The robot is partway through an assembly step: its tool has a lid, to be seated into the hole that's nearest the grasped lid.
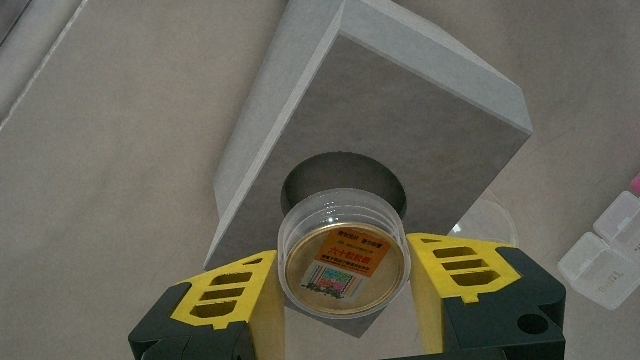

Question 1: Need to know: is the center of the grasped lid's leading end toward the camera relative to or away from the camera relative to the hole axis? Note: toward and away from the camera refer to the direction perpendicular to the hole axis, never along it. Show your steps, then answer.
Leading end at (340, 240), hole at (342, 205)
Gap along the axis ≈ 21.6 mm
Pushed straight in, it lands at (346, 198)
Its miss has a component of 6.9 px toward the camera
Scale that way ≈ 2.39 px/mm
Offset = 6.9 / 2.39 = 2.9 mm
=> toward

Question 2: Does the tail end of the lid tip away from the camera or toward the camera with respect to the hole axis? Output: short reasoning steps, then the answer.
Leading end at (340, 240)
10 mm back along its center line: (343, 260)
If it were straight, that would be at (337, 261)
The difference has a component of 1.2 px toward the camera
At about 2.54 px/mm, that's 1.2 / 2.54 = 0.5 mm
Its tail end leans asin(0.5 / 10) = 3° that way, so its leading end points away from the camera
=> toward
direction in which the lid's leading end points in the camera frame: [-0.06, -0.54, 0.84]
